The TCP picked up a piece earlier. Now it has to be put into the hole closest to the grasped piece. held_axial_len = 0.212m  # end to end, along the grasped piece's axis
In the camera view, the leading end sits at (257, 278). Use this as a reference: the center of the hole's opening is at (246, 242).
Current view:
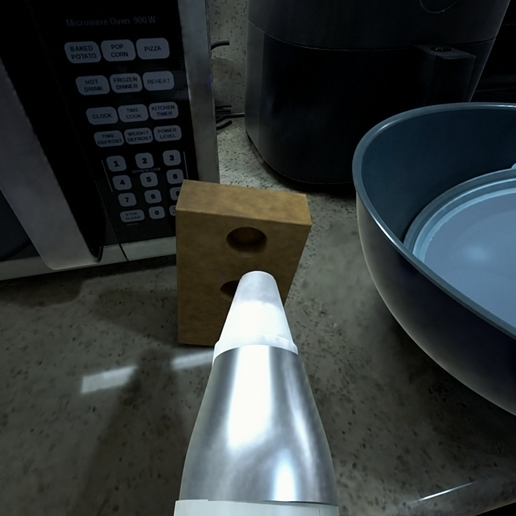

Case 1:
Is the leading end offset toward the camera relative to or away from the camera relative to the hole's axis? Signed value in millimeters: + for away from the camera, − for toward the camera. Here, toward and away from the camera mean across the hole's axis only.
3.6

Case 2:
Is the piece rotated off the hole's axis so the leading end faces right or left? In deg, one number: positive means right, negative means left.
1

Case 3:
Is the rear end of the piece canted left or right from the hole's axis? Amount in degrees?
left, 1°

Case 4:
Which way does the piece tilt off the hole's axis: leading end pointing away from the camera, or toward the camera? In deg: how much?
toward, 7°

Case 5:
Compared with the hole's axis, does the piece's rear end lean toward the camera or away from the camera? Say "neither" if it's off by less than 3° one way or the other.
away
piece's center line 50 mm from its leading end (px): (256, 376)
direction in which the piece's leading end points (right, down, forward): [0.03, -0.78, 0.63]
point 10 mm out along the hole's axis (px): (246, 255)
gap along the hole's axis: 23.3 mm
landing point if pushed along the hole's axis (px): (257, 247)
